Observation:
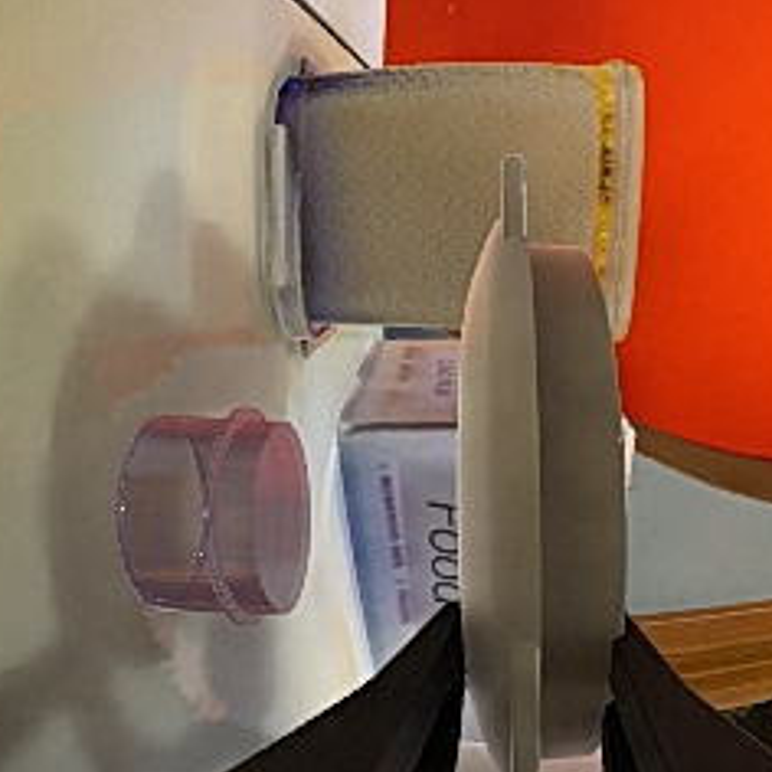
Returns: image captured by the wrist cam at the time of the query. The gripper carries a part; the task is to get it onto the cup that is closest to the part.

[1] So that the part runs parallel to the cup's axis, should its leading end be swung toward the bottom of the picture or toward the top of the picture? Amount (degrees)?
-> 0 deg

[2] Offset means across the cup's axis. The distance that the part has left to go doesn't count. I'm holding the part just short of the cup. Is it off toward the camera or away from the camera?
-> It's off away from the camera.

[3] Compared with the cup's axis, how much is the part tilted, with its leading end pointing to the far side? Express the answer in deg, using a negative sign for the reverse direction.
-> +3

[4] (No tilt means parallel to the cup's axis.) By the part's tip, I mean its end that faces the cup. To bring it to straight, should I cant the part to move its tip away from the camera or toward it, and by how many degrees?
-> Tip toward the camera, 3°

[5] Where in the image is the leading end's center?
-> (471, 503)

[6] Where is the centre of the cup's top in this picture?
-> (286, 517)

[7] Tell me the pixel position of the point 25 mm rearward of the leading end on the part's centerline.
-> (571, 501)

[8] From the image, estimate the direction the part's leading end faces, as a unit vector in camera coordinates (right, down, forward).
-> [-1.00, 0.01, -0.05]

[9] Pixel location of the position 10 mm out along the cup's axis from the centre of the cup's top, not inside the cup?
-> (332, 518)

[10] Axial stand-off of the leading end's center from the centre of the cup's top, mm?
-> 38.9 mm

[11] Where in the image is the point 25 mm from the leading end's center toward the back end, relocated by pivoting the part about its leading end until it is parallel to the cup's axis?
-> (570, 501)

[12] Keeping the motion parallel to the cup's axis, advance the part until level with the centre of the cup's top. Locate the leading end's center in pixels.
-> (318, 502)
